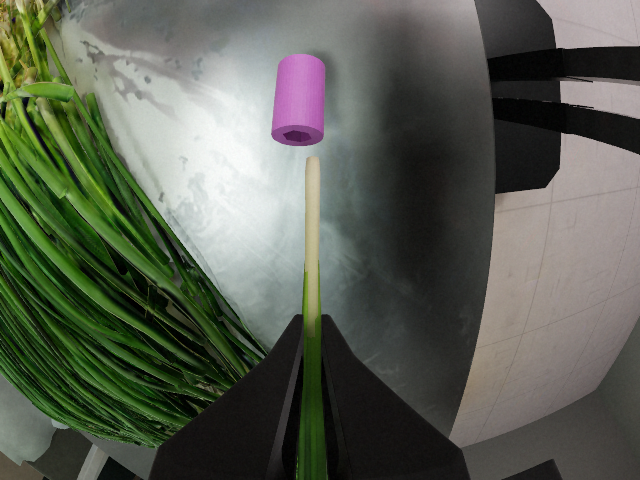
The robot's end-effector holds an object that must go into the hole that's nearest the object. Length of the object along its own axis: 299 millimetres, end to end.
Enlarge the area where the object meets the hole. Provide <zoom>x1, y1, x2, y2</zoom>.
<zoom>240, 110, 380, 250</zoom>
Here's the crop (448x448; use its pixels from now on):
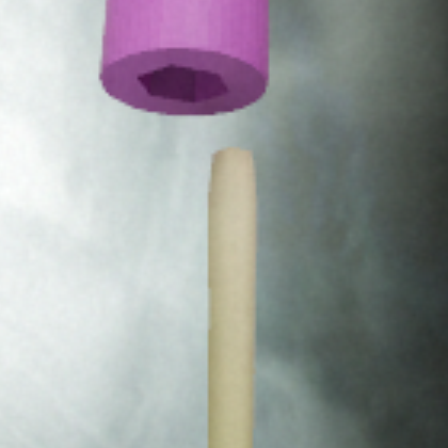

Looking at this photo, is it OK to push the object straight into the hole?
No. Swing the object's tail end 8.5 degrees away from the camera, pivoting on its leading end. Shift the object 0.0070 m left and 0.0097 m towards the camera. Then push it straight in.

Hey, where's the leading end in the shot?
(233, 149)

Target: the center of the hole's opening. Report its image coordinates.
(183, 84)

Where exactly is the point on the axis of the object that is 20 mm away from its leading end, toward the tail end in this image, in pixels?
(232, 282)

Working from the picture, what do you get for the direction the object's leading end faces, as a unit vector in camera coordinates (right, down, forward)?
[0.00, -0.98, 0.22]

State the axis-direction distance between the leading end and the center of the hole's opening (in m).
0.0052

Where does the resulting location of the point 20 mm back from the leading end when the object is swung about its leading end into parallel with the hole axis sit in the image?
(229, 288)

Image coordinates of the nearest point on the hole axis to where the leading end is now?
(181, 121)

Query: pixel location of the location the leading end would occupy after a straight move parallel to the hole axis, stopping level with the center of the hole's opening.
(234, 115)
